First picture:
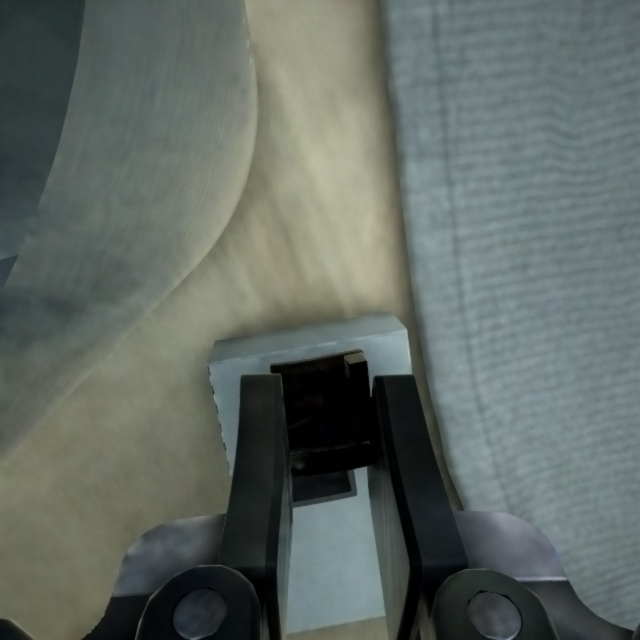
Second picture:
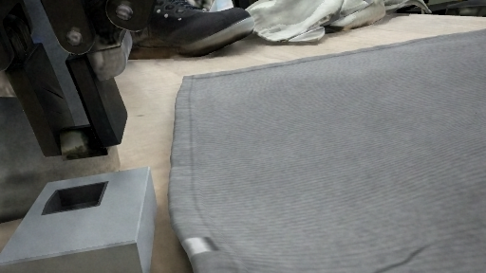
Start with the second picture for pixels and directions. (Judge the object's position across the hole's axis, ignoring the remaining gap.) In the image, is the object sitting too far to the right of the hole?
Yes
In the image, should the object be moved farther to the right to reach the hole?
No
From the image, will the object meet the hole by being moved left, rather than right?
Yes
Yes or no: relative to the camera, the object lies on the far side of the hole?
Yes
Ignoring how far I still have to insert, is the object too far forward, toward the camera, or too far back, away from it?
It's too far back.
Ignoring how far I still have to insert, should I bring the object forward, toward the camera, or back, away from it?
I should bring it forward.
